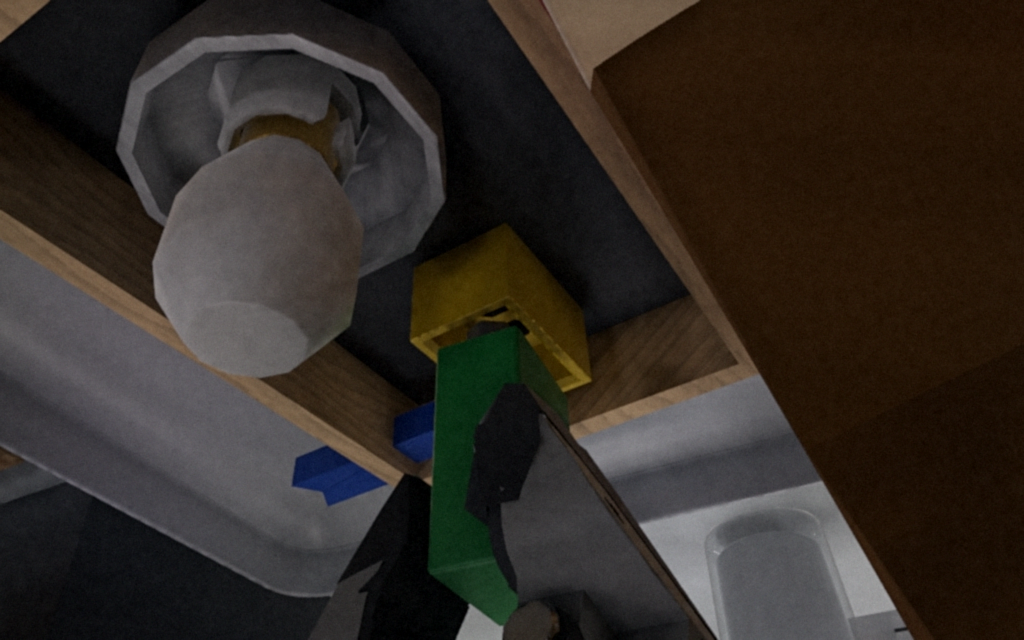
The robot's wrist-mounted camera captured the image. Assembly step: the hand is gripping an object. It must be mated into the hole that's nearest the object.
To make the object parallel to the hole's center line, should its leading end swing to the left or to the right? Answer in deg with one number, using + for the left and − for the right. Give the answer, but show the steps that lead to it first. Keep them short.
Leading end at (501, 347)
50 mm back along its center line: (506, 560)
If it were straight, that would be at (510, 559)
The difference has a component of 3.8 px to the left
At about 5.42 px/mm, that's 3.8 / 5.42 = 0.7 mm
Its rear end leans asin(0.7 / 50) = 1° that way, so its leading end points to the right
Answer: 1
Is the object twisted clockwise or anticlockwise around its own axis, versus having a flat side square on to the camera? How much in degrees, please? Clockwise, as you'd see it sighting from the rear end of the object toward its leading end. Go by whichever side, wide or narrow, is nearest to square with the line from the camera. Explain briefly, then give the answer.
Across its leading end, its midline runs from (481, 352) to (522, 341)
Square to the camera, that would run from (479, 347) to (523, 346)
So it's rolled about 23° anticlockwise
Answer: anticlockwise, 23°
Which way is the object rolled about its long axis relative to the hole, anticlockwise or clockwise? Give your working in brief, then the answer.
Across its leading end, its midline runs from (481, 352) to (522, 341)
Matched to the hole, that would run from (483, 354) to (520, 339)
So it's rolled about 8° clockwise
Answer: clockwise
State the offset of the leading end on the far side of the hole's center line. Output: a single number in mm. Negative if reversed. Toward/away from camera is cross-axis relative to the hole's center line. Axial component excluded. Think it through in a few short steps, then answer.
Leading end at (501, 347), hole at (504, 362)
Gap along the axis ≈ 3.1 mm
Pushed straight in, it lands at (501, 336)
Its miss has a component of 25.8 px nearer to the camera
Scale that way ≈ 2.68 px/mm
Offset = 25.8 / 2.68 = 9.6 mm
Answer: -9.6
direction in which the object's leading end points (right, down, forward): [-0.03, -0.77, 0.64]
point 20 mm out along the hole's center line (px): (507, 434)
